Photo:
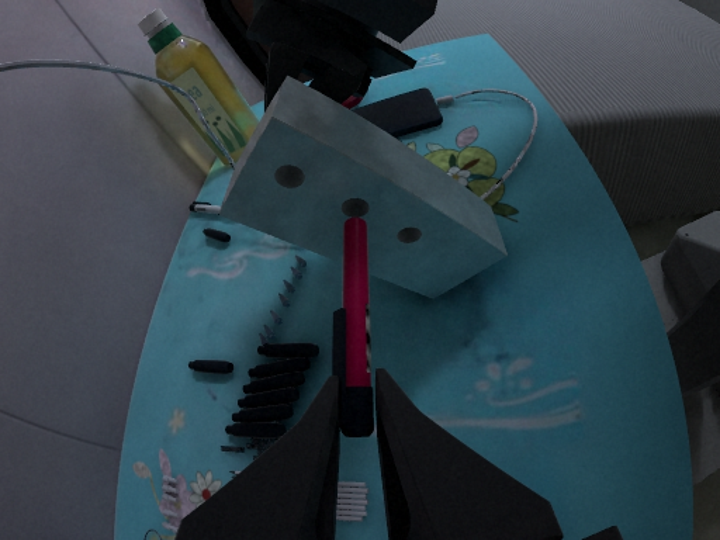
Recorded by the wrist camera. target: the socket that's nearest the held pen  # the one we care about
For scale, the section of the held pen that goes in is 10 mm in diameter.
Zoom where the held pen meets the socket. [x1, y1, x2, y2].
[260, 150, 420, 310]
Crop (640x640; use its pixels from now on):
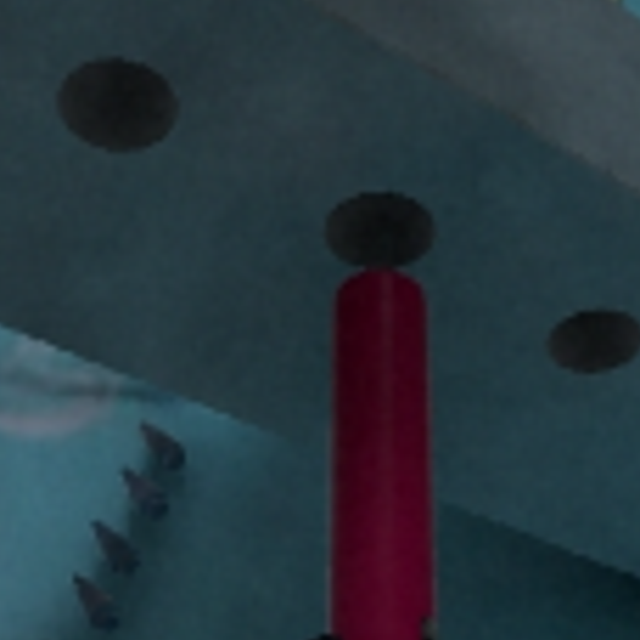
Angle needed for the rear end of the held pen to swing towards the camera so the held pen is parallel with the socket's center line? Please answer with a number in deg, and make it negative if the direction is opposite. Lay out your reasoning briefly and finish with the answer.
If it were straight, the held pen would be seen about 48° from end-on
It's seen about 55° from end-on
Its rear end leans 55 - 48 = 7° farther from the camera, so its leading end points closer to the camera
=> 7
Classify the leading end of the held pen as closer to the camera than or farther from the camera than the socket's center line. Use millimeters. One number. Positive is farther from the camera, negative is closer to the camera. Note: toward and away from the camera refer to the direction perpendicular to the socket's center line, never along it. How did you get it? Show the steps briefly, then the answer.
Leading end at [379, 295], socket at [379, 232]
Gap along the axis ≈ 13.0 mm
Pushed straight in, it lands at [378, 208]
Its miss has a component of 24.5 px closer to the camera
Scale that way ≈ 6.28 px/mm
Offset = 24.5 / 6.28 = 3.9 mm
=> -3.9
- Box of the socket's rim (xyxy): [324, 191, 435, 270]
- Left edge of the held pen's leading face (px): [332, 295]
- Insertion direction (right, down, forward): [-0.02, -0.83, 0.56]
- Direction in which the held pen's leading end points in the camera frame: [-0.01, -0.89, 0.45]
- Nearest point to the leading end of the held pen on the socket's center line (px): [381, 319]
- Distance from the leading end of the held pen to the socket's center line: 3.9 mm
